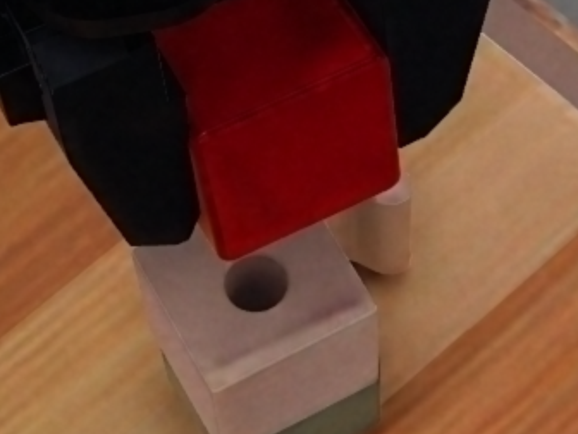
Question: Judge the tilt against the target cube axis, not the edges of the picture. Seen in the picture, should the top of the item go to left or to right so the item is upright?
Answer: right
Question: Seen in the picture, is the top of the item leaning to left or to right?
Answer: left
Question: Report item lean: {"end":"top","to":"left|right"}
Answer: {"end":"top","to":"left"}
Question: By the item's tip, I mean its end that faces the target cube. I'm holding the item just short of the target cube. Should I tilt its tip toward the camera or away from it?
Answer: Away from the camera.
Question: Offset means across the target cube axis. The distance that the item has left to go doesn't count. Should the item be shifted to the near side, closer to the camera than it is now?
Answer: Yes
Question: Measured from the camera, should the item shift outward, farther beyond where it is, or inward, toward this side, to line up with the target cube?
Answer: Inward
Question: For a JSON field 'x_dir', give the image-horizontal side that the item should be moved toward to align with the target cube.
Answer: left
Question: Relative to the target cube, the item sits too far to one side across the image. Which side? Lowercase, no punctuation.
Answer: right
